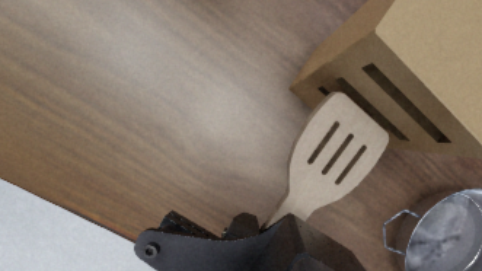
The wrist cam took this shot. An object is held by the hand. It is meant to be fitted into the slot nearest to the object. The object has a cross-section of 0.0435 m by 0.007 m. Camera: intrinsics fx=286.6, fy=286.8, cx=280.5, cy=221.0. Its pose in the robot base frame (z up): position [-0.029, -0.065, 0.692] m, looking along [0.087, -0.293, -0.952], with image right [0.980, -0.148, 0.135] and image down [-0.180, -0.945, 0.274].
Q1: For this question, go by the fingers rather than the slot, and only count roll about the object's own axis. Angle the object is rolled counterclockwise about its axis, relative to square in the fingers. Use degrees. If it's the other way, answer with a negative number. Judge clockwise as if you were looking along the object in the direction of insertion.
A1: -13
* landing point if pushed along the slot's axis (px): (365, 110)
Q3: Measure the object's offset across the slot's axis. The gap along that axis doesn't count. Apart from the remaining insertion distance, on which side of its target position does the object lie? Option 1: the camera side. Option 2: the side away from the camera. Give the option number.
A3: 2
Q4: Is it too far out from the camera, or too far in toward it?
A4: Too far out from the camera, 5.8 mm.
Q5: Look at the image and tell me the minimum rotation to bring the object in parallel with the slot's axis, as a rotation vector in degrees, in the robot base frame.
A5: [-5, 5, -2]
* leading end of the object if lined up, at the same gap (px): (371, 113)
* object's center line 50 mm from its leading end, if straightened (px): (304, 194)
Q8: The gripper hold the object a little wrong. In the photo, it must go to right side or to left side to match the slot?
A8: Right side
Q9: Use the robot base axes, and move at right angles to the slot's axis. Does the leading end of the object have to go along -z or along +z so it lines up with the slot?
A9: +z
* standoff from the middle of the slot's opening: 1.1 mm
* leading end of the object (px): (364, 112)
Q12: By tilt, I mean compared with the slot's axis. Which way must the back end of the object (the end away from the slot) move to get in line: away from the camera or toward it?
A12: Toward it
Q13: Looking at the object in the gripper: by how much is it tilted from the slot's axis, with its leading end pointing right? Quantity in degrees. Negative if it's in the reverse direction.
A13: 0
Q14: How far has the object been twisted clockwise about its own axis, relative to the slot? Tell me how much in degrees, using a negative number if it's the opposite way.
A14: 6
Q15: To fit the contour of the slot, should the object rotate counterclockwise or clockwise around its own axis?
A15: counterclockwise
